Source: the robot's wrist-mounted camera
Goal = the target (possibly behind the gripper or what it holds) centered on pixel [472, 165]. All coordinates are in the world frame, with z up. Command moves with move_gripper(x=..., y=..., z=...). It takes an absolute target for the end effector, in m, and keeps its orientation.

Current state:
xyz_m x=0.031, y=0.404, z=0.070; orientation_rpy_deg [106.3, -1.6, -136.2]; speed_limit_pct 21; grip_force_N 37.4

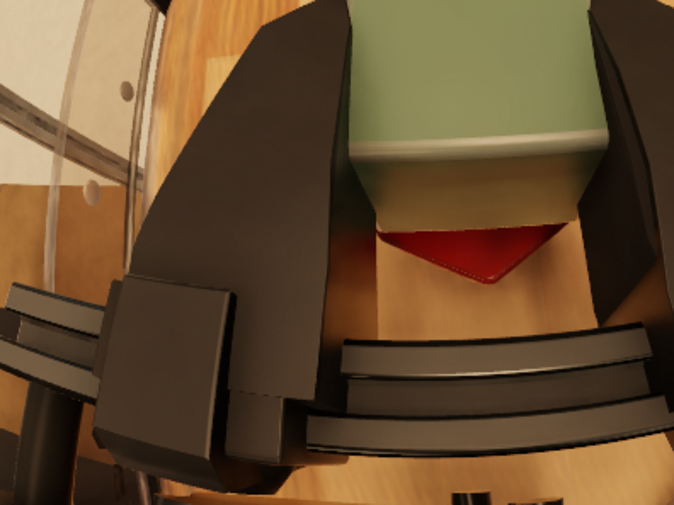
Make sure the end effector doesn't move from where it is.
move_gripper(x=0.031, y=0.404, z=0.070)

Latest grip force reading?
37.4 N
